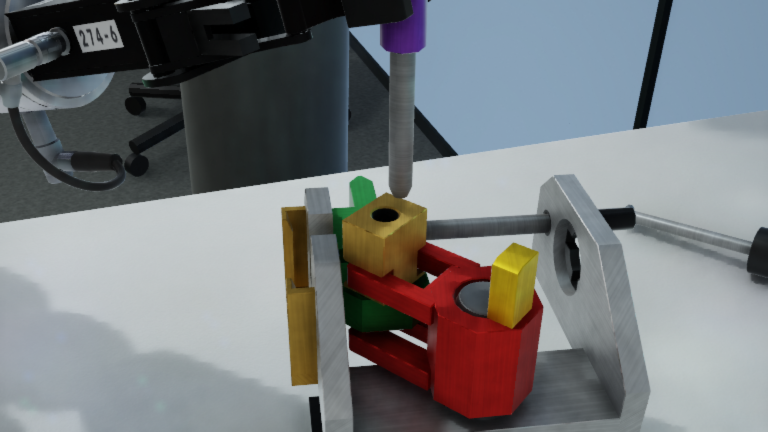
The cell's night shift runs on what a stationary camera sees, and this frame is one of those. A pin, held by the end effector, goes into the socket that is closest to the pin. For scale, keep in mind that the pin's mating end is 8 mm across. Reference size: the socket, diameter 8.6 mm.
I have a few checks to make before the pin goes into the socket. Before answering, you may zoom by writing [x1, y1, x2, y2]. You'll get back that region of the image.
[320, 130, 450, 260]
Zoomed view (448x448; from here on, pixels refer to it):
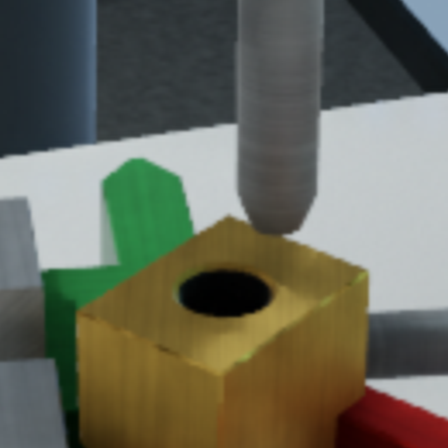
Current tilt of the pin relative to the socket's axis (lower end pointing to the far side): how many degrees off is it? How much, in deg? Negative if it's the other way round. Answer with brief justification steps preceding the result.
If it were straight, the pin would be seen about 59° from end-on
It's seen about 60° from end-on
Its tail end leans 60 - 59 = 1° to the far side, so its lower end points to the near side
So: -1
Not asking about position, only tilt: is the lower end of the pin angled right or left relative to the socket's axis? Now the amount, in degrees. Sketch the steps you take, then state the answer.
Lower end at (276, 225)
20 mm back along its center line: (279, 40)
If it were straight, that would be at (282, 42)
The difference has a component of 2.9 px left
At about 10.61 px/mm, that's 2.9 / 10.61 = 0.3 mm
Its tail end leans asin(0.3 / 20) = 1° that way, so its lower end points right
So: 1° right
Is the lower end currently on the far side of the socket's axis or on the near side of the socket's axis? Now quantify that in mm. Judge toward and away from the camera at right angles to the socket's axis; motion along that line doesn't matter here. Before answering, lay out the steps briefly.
Lower end at (276, 225), socket at (224, 290)
Gap along the axis ≈ 4.8 mm
Pushed straight in, it lands at (274, 266)
Its miss has a component of 25.4 px to the far side
Scale that way ≈ 5.38 px/mm
Offset = 25.4 / 5.38 = 4.7 mm
So: 4.7 mm to the far side
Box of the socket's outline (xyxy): [179, 266, 268, 314]
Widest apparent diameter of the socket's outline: 90 px
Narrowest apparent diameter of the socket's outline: 48 px
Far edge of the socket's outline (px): (225, 266)
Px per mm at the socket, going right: 10.3
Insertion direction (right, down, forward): [-0.02, 0.85, 0.53]
